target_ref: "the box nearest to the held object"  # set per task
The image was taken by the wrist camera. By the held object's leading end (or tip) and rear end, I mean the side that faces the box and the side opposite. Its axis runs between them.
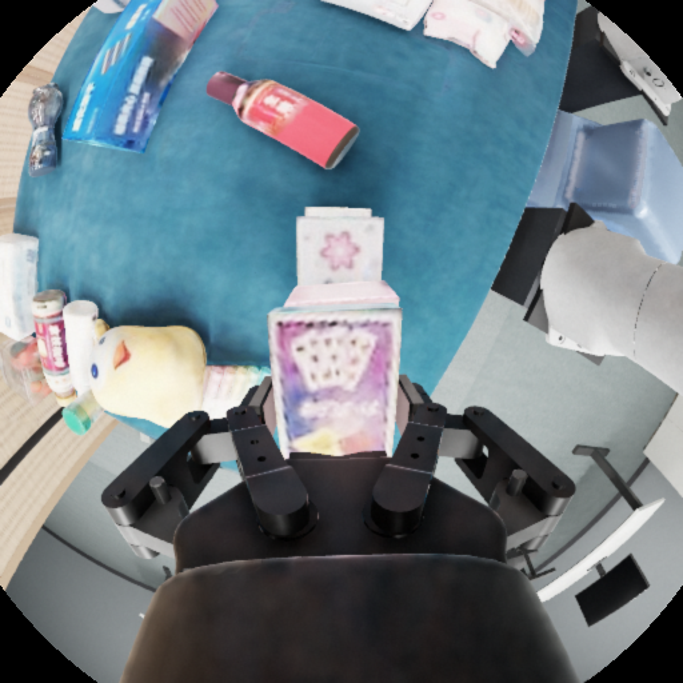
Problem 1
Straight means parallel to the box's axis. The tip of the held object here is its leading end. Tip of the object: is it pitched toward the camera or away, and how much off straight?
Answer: Away, 8°
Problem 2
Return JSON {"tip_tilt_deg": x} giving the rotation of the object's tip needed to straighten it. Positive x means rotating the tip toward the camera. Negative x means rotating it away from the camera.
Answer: {"tip_tilt_deg": 8}
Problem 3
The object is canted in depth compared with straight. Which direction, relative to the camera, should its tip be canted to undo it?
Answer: Toward the camera
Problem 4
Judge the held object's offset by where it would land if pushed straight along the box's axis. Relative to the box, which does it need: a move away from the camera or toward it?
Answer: away
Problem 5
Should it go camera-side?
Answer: No.
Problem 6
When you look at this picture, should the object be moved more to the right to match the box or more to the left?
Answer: right
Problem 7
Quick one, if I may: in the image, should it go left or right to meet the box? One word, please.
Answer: right
